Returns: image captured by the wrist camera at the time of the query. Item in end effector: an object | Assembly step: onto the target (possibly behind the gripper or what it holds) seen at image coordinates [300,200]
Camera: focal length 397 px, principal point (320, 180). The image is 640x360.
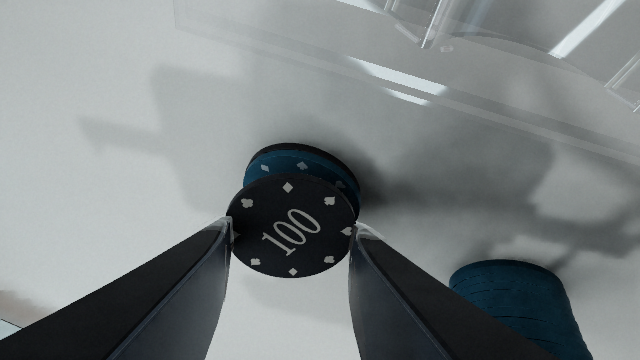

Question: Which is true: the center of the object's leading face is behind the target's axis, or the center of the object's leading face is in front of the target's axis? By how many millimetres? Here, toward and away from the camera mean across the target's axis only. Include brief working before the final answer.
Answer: Leading end at (290, 226), target at (300, 200)
Gap along the axis ≈ 11.4 mm
Pushed straight on, it lands at (301, 197)
Its miss has a component of 3.1 px toward the viewer
Scale that way ≈ 1.93 px/mm
Offset = 3.1 / 1.93 = 1.6 mm
Answer: In front, 1.6 mm
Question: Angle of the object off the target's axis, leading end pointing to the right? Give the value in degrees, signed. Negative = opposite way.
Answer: -11
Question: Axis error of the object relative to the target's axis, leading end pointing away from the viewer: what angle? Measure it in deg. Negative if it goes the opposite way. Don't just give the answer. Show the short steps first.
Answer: Leading end at (290, 226)
10 mm back along its center line: (290, 250)
If it were straight, that would be at (280, 254)
The difference has a component of 5.2 px toward the viewer
At about 1.83 px/mm, that's 5.2 / 1.83 = 2.8 mm
Its back end leans asin(2.8 / 10) = 16° that way, so its leading end points away from the viewer
Answer: 16
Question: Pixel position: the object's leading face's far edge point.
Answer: (278, 270)
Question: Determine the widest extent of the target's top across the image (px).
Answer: 122 px
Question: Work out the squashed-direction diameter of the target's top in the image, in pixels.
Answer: 74 px
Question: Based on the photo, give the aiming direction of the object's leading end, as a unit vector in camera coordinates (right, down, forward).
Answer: [-0.04, -0.56, 0.83]
